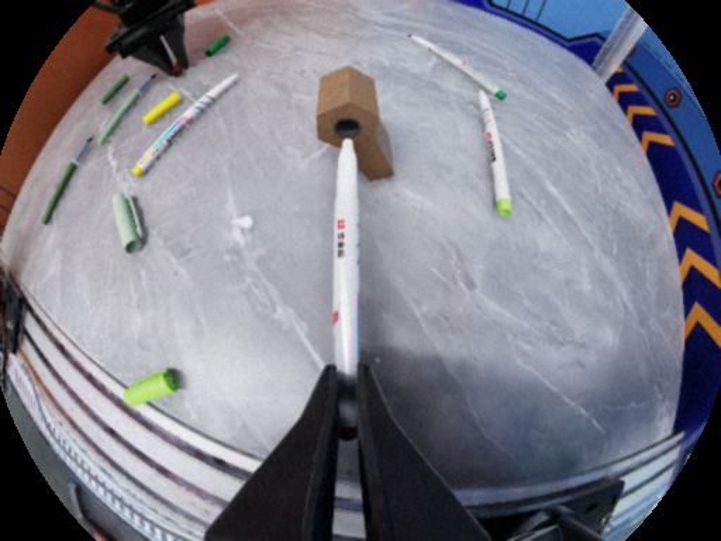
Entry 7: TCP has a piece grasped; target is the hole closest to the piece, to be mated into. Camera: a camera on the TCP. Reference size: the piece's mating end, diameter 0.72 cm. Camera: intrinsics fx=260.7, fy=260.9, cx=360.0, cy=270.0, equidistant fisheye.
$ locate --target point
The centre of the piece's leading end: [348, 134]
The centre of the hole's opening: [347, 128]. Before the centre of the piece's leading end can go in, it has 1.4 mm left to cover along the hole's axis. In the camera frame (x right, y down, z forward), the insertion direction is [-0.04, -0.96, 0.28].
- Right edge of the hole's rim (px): [359, 127]
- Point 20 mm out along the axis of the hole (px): [347, 160]
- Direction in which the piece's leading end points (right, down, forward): [0.00, -1.00, 0.10]
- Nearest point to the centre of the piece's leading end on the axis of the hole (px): [347, 130]
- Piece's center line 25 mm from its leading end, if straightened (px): [349, 176]
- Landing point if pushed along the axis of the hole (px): [348, 132]
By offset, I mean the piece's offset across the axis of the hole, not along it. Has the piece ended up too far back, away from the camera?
Yes
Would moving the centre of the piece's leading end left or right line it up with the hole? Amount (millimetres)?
0.3 mm left
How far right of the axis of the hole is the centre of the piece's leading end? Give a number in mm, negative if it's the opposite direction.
0.3
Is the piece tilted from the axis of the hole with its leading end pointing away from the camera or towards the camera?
Towards
